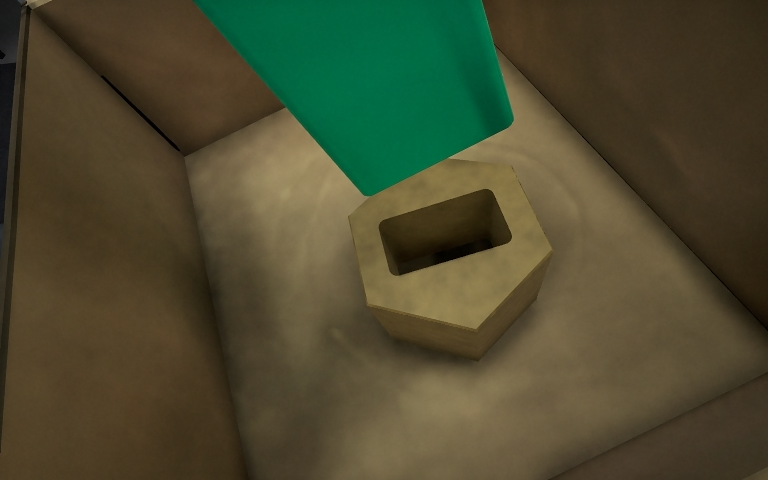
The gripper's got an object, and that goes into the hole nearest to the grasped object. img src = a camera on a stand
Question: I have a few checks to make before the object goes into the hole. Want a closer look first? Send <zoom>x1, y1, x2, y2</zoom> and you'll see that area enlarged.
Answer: <zoom>180, 0, 590, 410</zoom>
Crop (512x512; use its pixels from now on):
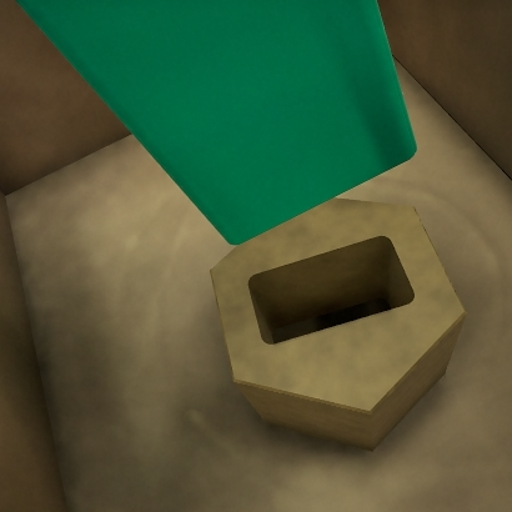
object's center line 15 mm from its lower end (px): (262, 88)
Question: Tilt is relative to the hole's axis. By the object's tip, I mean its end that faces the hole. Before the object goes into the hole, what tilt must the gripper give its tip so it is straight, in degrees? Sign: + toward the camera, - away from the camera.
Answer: -4°
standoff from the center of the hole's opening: 29 mm
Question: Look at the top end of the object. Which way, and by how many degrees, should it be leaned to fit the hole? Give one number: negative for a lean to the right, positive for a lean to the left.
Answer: -14°
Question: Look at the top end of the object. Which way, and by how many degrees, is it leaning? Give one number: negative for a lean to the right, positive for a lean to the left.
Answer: +14°
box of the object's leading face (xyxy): [213, 90, 422, 251]
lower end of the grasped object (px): (306, 169)
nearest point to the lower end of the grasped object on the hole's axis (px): (309, 190)
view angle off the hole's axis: 28 deg
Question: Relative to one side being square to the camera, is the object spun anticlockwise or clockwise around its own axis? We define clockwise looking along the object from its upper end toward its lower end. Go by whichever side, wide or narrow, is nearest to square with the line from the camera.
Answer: clockwise
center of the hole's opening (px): (327, 288)
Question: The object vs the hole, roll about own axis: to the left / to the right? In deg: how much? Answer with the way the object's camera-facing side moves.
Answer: 1 deg right
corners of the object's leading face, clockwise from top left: (213, 181), (382, 90), (422, 155), (229, 251)
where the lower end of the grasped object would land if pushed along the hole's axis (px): (324, 271)
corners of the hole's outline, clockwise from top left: (245, 277), (387, 233), (418, 301), (263, 347)
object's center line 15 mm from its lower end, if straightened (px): (291, 85)
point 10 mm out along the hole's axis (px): (322, 261)
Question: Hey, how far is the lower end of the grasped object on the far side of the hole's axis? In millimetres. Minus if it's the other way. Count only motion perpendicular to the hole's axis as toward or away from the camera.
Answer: 4
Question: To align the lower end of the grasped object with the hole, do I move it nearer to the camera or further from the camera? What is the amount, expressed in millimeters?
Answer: 4 mm nearer
